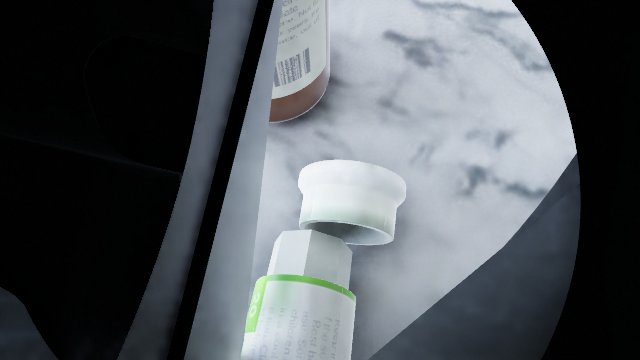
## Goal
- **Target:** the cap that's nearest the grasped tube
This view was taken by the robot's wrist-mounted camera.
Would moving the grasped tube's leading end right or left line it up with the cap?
right
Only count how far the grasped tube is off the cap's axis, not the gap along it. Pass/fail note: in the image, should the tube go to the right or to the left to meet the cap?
To the right
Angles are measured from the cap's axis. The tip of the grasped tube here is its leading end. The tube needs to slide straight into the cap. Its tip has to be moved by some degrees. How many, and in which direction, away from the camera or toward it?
13 degrees, toward the camera.
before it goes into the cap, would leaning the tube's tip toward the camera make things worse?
no
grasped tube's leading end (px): [313, 246]
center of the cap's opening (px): [345, 233]
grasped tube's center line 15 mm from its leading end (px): [304, 295]
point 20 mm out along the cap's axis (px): [336, 302]
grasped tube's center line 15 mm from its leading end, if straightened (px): [305, 297]
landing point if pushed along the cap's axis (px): [315, 231]
